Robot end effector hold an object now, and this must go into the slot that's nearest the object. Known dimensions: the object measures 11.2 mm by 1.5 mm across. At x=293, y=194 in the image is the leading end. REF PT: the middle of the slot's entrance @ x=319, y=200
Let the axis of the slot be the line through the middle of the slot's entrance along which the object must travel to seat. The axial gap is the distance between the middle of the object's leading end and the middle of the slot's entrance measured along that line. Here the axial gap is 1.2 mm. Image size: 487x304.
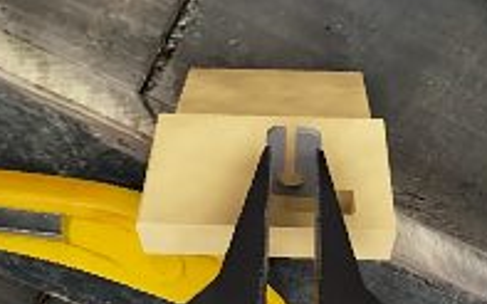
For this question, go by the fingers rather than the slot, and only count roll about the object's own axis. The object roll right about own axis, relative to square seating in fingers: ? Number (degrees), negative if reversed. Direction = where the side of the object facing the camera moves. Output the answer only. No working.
-3.0
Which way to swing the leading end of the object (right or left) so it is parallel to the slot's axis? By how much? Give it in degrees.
Left, 1.5 deg
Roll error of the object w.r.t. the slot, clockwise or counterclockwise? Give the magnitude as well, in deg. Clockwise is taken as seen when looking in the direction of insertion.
Clockwise, 3.6 deg
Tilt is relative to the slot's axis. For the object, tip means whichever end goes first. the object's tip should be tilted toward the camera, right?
no
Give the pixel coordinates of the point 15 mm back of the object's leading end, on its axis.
x=293, y=143
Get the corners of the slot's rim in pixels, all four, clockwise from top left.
x=284, y=188, x=353, y=190, x=355, y=214, x=283, y=212
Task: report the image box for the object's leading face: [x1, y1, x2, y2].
[267, 189, 318, 199]
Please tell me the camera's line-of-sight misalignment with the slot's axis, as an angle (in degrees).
27.7 deg
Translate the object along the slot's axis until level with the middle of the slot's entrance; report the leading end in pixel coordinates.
x=293, y=197
